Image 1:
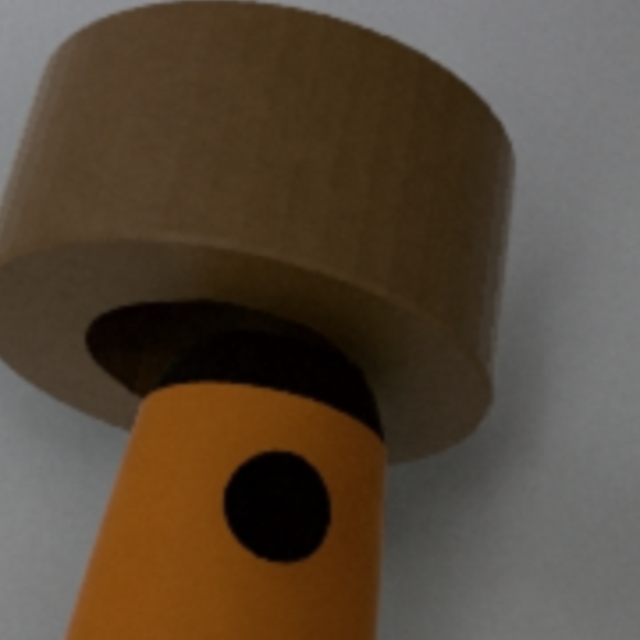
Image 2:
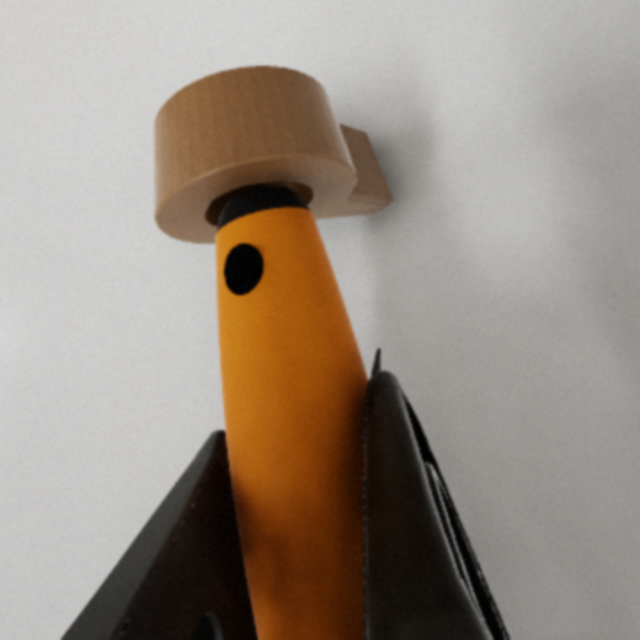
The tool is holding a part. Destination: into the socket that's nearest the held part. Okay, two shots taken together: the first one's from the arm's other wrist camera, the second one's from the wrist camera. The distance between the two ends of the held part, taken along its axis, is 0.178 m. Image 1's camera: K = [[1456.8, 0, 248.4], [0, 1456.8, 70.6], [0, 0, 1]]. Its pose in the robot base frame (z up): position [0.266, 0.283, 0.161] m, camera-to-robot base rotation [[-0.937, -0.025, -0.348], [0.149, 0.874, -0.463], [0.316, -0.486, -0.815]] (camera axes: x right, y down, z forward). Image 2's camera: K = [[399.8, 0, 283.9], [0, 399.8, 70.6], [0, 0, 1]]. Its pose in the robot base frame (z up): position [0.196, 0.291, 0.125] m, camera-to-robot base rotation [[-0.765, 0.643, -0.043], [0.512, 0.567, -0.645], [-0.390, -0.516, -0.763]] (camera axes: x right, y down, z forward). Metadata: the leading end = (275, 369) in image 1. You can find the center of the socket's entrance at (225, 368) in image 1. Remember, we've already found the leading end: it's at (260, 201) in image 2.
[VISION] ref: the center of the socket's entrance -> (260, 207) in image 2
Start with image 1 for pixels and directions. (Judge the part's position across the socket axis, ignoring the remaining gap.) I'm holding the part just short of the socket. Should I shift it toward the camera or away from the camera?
I should shift it away from the camera.
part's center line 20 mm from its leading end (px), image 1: (232, 589)
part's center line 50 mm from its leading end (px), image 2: (318, 505)
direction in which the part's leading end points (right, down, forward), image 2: [-0.22, -0.76, 0.61]
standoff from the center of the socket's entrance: 1.5 mm
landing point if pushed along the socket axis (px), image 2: (259, 195)
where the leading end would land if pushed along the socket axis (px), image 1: (277, 354)
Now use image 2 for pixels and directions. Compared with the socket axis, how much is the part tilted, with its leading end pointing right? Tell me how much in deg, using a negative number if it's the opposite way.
0
